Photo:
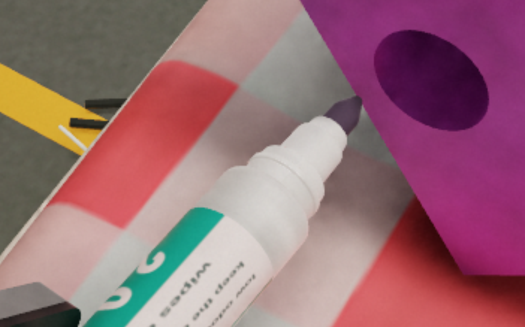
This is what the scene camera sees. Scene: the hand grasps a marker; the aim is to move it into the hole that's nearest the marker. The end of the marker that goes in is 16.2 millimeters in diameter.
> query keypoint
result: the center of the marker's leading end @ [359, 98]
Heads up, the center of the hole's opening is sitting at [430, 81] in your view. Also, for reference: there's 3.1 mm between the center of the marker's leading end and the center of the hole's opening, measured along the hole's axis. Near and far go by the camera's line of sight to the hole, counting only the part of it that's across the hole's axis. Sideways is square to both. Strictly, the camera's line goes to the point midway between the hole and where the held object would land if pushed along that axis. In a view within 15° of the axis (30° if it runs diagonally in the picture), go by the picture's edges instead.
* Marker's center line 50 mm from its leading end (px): [171, 313]
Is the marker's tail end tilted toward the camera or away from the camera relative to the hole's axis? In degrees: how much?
Away, 3.3°
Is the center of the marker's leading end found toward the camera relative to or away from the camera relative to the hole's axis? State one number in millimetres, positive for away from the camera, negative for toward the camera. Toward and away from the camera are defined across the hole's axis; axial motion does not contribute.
+10.4
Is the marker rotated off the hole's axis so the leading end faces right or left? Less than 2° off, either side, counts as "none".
Right
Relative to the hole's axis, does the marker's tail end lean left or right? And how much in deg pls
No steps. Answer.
Left, 3.2°
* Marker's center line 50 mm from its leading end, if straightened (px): [191, 318]
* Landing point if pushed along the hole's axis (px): [368, 86]
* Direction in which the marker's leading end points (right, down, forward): [0.56, -0.65, 0.52]
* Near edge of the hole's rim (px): [457, 47]
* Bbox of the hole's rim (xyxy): [373, 30, 488, 130]
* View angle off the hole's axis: 49.4°
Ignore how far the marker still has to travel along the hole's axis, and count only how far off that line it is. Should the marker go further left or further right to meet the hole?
right
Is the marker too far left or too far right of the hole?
left
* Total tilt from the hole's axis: 4.6°
